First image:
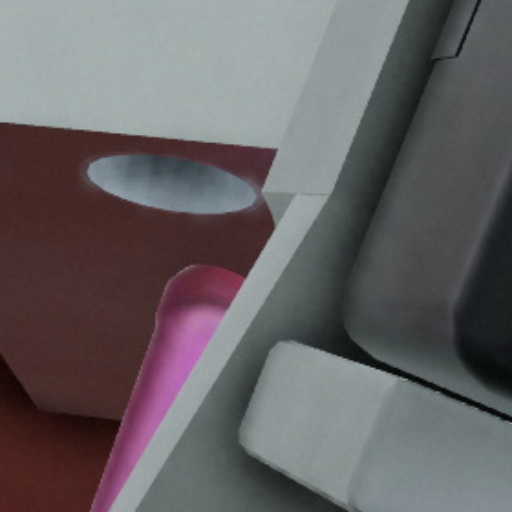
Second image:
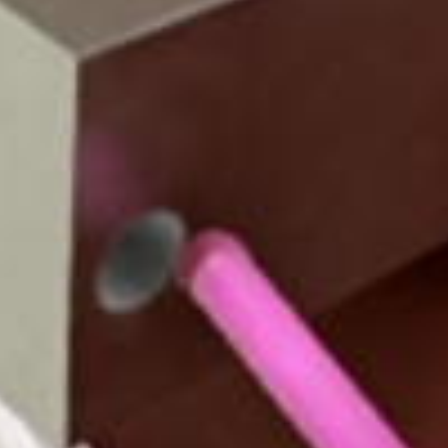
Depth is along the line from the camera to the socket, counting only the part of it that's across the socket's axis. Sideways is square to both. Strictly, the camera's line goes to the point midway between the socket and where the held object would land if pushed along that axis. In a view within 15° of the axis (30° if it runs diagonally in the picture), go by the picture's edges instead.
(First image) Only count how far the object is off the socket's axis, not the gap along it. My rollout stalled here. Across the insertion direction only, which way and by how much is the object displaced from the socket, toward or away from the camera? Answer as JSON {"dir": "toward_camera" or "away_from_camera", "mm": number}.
{"dir": "away_from_camera", "mm": 1.9}
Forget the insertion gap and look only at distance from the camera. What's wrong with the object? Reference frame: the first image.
Too far from the camera.
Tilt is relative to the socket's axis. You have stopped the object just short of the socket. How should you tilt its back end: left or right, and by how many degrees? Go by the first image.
Right, 10°
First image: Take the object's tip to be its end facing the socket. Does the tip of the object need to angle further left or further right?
Further left
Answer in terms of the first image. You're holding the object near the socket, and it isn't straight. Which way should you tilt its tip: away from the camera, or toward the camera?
toward
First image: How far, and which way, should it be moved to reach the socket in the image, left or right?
4.9 mm left
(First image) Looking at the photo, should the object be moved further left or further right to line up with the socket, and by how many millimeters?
Further left, 4.9 mm
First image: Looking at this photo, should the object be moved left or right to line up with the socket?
It should be moved left.
